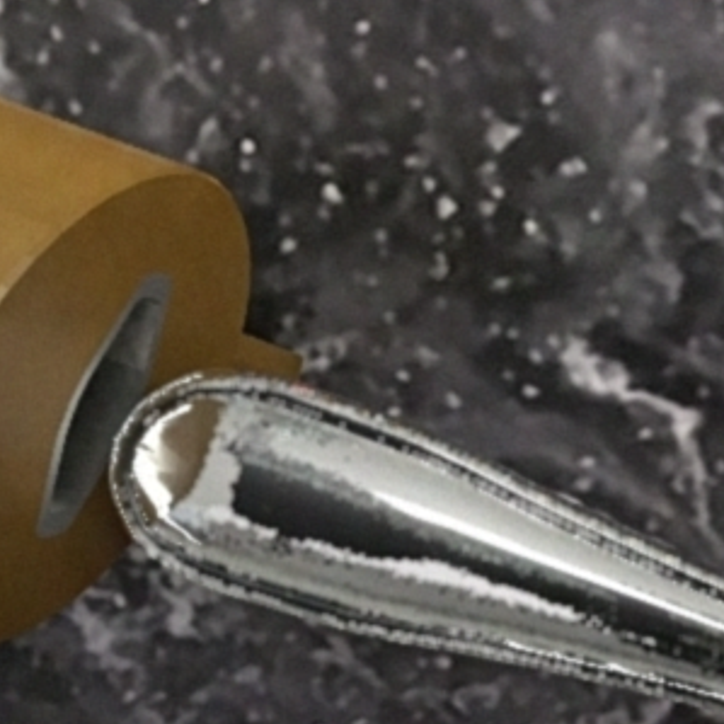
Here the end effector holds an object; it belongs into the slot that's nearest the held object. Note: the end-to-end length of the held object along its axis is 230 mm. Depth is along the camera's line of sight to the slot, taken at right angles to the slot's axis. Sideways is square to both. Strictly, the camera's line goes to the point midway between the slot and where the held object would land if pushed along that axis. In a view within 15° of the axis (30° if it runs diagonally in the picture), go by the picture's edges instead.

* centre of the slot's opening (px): x=106, y=403
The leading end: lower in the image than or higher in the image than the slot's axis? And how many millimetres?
2.4 mm lower
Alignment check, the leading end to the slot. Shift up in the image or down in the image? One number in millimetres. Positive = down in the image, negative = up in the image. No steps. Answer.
-2.4
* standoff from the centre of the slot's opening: 1.8 mm
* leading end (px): x=119, y=436
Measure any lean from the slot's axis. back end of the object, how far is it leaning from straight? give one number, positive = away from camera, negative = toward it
+3.2°
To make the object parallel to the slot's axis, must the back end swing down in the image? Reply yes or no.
yes
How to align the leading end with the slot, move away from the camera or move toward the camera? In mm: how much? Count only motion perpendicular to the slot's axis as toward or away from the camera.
1.9 mm toward
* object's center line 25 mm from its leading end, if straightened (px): x=361, y=529
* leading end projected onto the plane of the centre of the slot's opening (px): x=102, y=430
